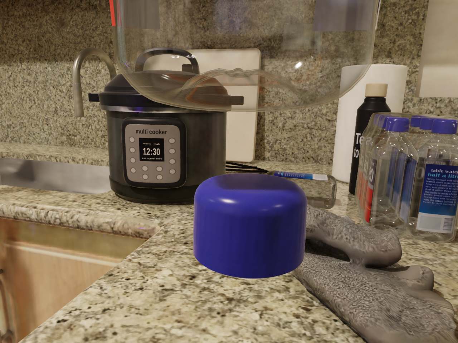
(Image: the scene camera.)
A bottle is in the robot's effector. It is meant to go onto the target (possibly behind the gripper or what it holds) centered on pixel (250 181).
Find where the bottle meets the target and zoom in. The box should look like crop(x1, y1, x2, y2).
crop(90, 0, 360, 270)
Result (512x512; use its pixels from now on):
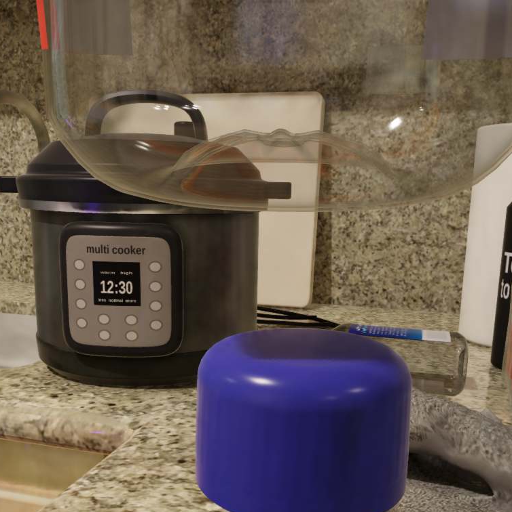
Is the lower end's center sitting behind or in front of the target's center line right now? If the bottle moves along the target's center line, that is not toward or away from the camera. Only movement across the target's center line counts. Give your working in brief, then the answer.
Lower end at (282, 181), target at (304, 344)
Gap along the axis ≈ 22.9 mm
Pushed straight on, it lands at (278, 324)
Its miss has a component of 19.2 px away from the viewer
Scale that way ≈ 1.51 px/mm
Offset = 19.2 / 1.51 = 12.7 mm
So: Behind
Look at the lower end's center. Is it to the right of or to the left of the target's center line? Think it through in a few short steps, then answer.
Lower end at (282, 181), target at (304, 344)
Gap along the axis ≈ 22.9 mm
Pushed straight on, it lands at (278, 324)
Its miss has a component of 26.4 px to the left
Scale that way ≈ 6.52 px/mm
Offset = 26.4 / 6.52 = 4.0 mm
So: Left
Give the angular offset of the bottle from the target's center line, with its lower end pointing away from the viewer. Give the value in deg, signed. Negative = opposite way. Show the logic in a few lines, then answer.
If it were straight, the bottle would be seen about 91° from end-on
It's seen about 80° from end-on
Its upper end leans 91 - 80 = 11° toward the viewer, so its lower end points away from the viewer
So: 11
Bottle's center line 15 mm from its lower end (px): (284, 78)
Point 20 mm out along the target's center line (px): (309, 202)
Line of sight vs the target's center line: 76 deg
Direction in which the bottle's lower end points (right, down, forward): [-0.01, 0.92, 0.39]
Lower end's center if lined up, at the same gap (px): (310, 181)
